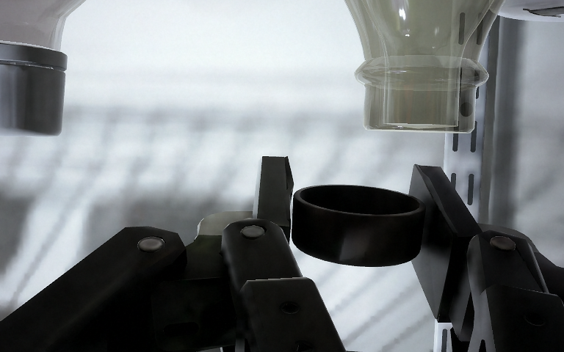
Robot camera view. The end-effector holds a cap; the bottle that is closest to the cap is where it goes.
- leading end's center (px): [359, 198]
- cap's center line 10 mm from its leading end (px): [355, 240]
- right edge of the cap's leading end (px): [426, 205]
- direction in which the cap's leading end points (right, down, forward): [0.06, -0.98, -0.20]
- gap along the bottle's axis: 16 mm
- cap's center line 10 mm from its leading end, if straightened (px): [357, 241]
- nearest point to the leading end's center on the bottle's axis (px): [413, 201]
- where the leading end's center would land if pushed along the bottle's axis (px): [362, 129]

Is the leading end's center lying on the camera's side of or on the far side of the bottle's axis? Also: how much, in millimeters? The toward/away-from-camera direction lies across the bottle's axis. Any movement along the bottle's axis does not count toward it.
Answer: Can't tell exactly from this view: probably between 17 mm to the camera's side and 4 mm to the far side. A closer look or another angle would help.

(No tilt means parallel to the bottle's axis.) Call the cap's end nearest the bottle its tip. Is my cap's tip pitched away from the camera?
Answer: No.

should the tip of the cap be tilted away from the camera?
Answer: yes

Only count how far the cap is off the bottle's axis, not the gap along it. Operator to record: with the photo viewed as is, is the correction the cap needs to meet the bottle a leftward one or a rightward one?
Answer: Rightward

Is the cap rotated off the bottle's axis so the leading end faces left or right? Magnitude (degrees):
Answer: right, 3°

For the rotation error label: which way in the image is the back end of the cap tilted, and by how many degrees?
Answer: Left, 3°
